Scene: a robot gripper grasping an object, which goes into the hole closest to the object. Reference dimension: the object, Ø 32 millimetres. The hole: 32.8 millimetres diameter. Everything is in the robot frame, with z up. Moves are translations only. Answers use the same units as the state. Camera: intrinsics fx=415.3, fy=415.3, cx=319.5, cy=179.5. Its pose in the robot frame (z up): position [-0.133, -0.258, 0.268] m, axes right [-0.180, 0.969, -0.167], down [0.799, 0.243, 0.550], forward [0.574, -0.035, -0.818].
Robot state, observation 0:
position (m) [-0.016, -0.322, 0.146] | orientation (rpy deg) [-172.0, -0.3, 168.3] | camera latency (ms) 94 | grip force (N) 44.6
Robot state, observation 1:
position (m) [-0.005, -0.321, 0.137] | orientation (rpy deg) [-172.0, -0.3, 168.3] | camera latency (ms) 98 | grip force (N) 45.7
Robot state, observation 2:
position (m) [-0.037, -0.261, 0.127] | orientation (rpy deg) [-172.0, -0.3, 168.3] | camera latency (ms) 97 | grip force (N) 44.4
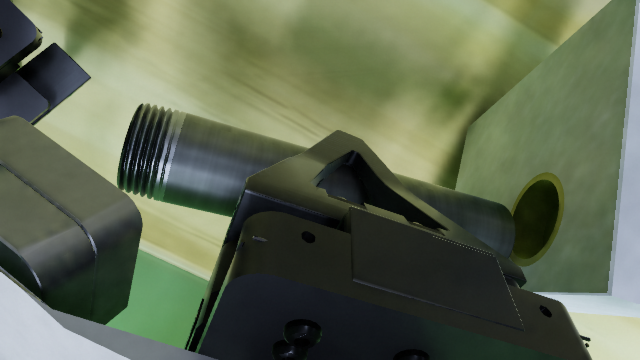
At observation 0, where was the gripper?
[-0.016, -0.322, 0.146]
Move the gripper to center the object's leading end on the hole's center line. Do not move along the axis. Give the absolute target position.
[-0.058, -0.260, 0.135]
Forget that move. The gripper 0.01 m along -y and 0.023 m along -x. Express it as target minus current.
[-0.023, -0.010, 0.000]
